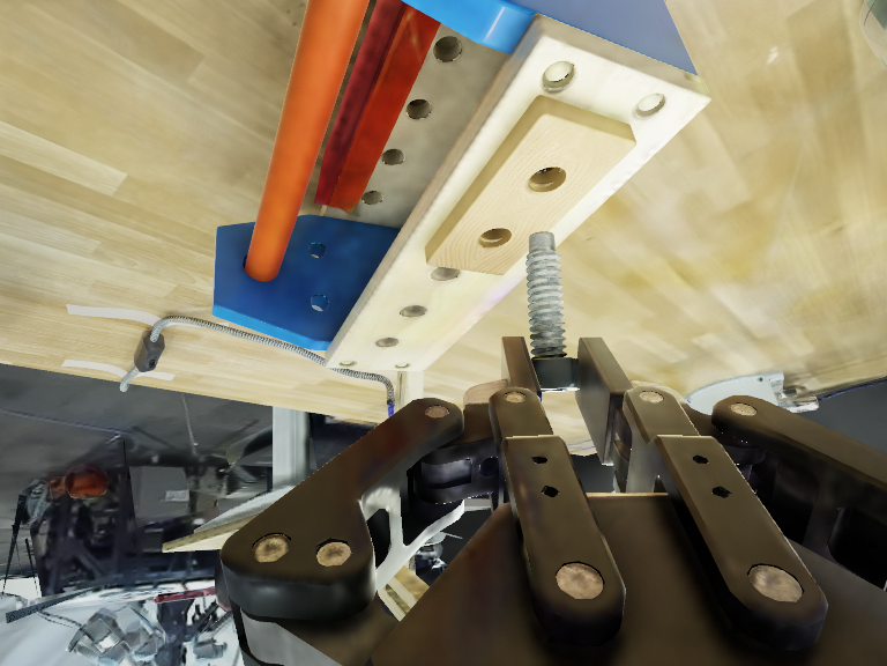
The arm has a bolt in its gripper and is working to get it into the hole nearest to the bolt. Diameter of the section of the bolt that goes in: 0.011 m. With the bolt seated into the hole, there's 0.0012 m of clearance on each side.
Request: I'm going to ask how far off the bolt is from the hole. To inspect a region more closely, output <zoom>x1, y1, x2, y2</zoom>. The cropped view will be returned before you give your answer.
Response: <zoom>390, 60, 680, 350</zoom>
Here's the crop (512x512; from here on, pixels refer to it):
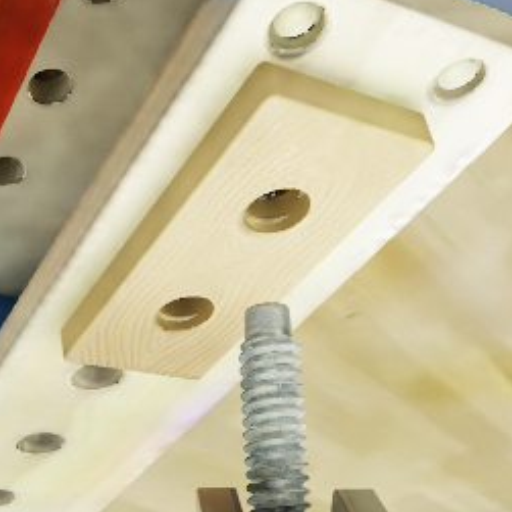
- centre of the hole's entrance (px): (277, 212)
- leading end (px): (266, 308)
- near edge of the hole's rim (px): (272, 191)
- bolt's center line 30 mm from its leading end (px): (276, 466)
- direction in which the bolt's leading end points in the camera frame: [-0.03, -0.98, 0.17]
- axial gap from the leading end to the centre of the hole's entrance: 25.3 mm
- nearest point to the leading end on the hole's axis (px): (305, 316)
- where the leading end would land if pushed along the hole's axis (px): (240, 202)
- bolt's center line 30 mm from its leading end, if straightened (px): (302, 451)
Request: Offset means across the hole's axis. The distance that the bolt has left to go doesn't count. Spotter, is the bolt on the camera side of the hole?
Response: Yes
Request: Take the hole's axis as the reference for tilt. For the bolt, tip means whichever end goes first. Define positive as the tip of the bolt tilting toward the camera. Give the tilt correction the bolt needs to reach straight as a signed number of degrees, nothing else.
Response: -12
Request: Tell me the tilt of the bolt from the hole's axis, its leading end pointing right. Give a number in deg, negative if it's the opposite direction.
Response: 10
